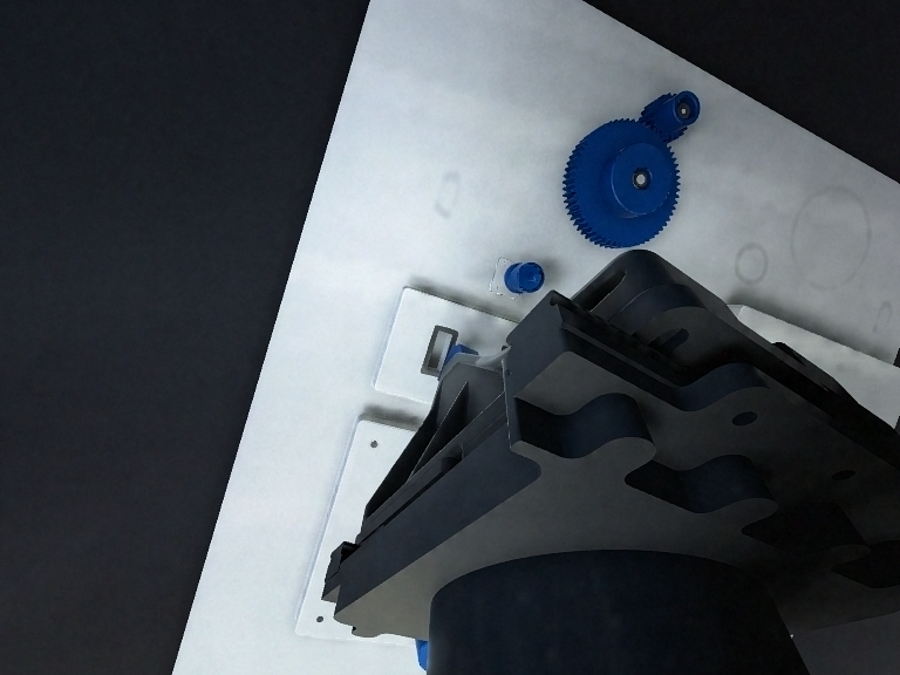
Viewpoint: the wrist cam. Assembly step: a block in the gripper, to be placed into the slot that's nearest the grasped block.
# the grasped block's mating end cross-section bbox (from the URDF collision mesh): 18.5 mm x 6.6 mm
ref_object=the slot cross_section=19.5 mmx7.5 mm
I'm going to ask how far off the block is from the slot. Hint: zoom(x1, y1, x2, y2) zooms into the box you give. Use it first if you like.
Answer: zoom(380, 300, 500, 420)
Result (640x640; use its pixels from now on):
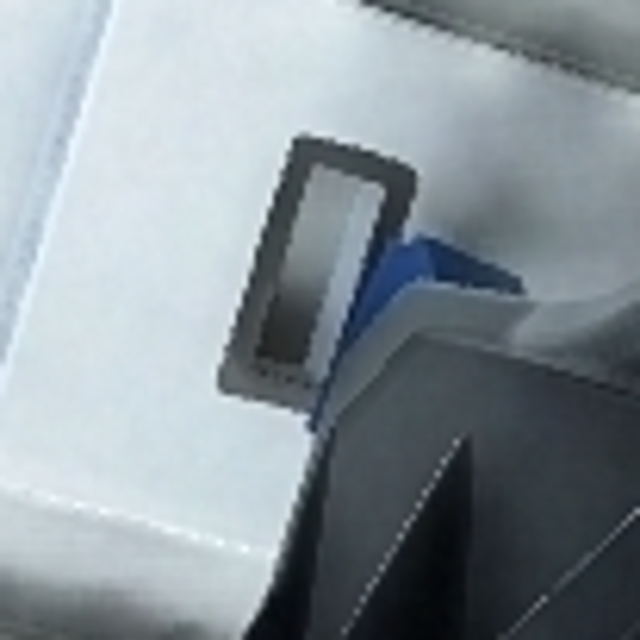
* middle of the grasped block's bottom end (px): (379, 345)
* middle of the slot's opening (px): (319, 278)
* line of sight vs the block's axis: 21°
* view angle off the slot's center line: 14°
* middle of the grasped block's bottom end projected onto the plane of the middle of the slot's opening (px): (366, 334)
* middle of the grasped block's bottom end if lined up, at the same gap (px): (330, 287)
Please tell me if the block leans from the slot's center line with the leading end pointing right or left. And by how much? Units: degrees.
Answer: Can't tell exactly from this view: somewhere between 29° left and 0°. A closer look or another angle would help.
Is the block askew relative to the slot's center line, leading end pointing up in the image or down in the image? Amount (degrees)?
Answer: Hard to tell from this view: somewhere between 13° up and 16° down. A closer look or another angle would help.
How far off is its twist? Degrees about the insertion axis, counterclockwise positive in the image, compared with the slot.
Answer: -7
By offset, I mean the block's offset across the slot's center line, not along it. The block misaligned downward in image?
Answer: Yes
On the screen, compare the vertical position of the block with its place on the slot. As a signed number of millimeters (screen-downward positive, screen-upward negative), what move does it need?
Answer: -5.3 mm
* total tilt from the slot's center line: 4°
